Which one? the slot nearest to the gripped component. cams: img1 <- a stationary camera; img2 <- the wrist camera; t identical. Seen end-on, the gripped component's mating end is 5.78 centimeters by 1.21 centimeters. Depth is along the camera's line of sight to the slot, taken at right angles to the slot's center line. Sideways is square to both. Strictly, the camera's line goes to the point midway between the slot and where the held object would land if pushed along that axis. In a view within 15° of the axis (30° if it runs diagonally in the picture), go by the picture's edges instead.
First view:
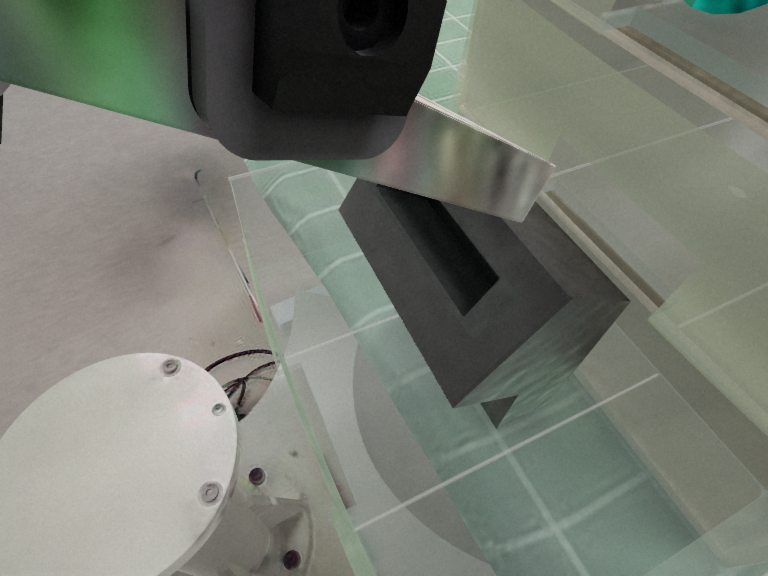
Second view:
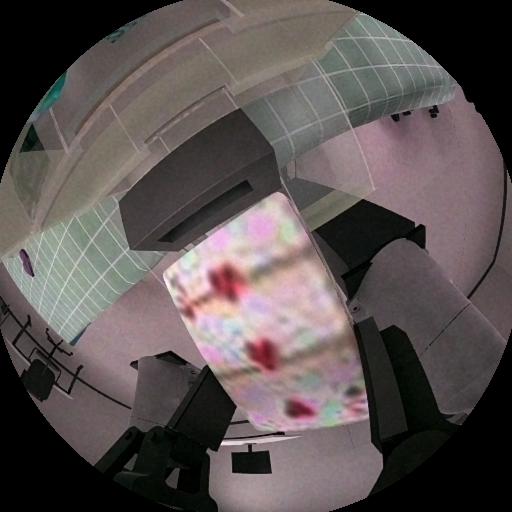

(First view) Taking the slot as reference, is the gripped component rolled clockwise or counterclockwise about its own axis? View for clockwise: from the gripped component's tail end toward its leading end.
counterclockwise

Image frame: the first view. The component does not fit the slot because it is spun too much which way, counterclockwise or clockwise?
counterclockwise

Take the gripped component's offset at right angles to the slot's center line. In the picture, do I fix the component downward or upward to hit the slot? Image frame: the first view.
Fix it downward in the picture.

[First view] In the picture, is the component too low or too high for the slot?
It's too high in the picture.

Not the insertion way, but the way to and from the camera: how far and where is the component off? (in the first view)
24.4 mm too close to the camera

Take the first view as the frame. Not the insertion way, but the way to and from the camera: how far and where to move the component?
24.4 mm farther from the camera

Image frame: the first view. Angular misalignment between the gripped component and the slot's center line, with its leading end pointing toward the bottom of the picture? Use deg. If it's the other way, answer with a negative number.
1

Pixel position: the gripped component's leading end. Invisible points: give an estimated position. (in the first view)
(452,143)

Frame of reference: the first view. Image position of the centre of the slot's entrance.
(428,225)

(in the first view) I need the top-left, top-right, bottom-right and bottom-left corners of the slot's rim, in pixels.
(399,148), (499,278), (463,317), (375,186)

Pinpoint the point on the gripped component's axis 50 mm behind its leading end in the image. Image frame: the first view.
(250,60)

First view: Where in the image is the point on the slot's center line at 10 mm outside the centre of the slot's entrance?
(406,221)

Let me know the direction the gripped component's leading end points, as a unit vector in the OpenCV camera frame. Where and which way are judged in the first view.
[0.75, 0.06, 0.66]

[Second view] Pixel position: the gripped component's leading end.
(215,238)

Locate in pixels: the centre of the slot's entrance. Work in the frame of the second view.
(203,214)

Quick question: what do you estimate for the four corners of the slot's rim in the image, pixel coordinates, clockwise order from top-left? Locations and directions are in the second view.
(156,241), (246,179), (253,190), (172,242)

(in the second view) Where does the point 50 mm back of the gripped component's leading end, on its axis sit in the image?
(278,360)

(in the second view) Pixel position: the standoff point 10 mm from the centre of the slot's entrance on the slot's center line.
(210,229)

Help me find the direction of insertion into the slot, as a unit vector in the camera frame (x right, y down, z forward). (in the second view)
[-0.46, -0.88, 0.09]

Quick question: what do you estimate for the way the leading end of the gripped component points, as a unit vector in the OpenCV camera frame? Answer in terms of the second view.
[-0.45, -0.89, 0.10]

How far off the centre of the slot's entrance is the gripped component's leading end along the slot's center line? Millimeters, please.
25.3 mm

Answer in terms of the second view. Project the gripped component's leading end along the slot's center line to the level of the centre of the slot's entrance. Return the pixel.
(190,184)

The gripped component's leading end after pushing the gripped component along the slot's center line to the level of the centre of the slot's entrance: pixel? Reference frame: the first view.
(513,167)

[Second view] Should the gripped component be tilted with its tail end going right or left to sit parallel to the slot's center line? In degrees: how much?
right, 1°
